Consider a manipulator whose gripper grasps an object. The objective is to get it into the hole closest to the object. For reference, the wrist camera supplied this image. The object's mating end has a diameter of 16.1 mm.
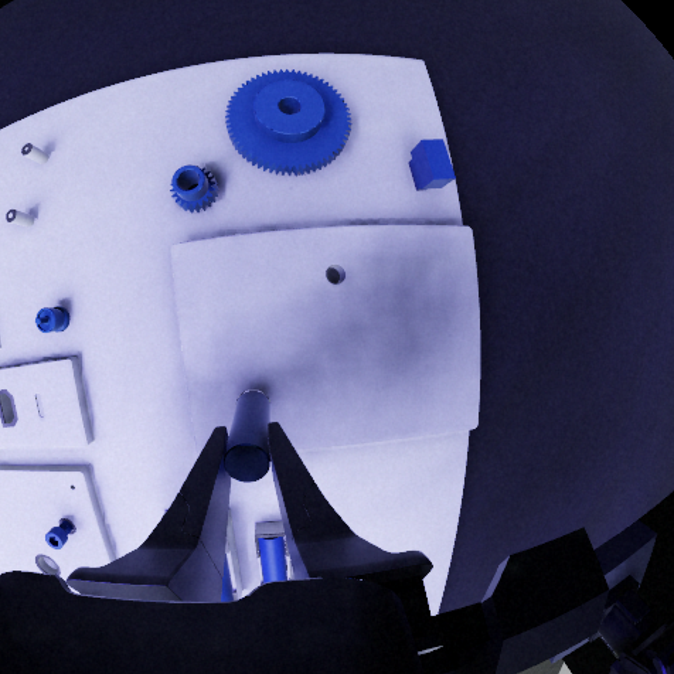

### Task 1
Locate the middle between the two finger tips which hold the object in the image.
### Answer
(244, 433)
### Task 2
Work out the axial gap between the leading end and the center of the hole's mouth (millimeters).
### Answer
4
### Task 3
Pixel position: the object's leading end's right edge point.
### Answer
(270, 409)
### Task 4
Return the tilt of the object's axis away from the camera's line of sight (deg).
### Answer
24
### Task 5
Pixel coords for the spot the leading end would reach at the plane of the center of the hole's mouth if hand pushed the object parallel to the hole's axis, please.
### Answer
(253, 403)
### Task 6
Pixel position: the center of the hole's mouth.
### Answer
(253, 407)
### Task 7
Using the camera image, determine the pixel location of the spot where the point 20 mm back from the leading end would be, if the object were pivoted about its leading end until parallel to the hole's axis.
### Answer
(250, 419)
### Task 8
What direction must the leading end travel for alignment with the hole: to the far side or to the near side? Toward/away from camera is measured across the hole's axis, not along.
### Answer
far side
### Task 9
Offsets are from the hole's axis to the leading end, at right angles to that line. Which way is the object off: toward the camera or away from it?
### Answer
Toward the camera, 2 mm.
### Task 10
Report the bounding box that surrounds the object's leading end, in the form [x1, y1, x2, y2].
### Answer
[236, 390, 270, 421]
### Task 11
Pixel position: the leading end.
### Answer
(253, 406)
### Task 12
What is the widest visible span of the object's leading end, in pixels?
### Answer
35
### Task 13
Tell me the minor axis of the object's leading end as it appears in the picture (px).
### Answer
31
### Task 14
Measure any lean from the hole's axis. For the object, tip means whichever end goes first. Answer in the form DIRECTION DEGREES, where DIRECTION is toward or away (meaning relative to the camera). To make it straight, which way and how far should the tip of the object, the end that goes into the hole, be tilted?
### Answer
away 8
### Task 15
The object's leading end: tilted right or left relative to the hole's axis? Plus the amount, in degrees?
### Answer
2° left
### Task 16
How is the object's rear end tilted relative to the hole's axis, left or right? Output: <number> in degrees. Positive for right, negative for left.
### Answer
2
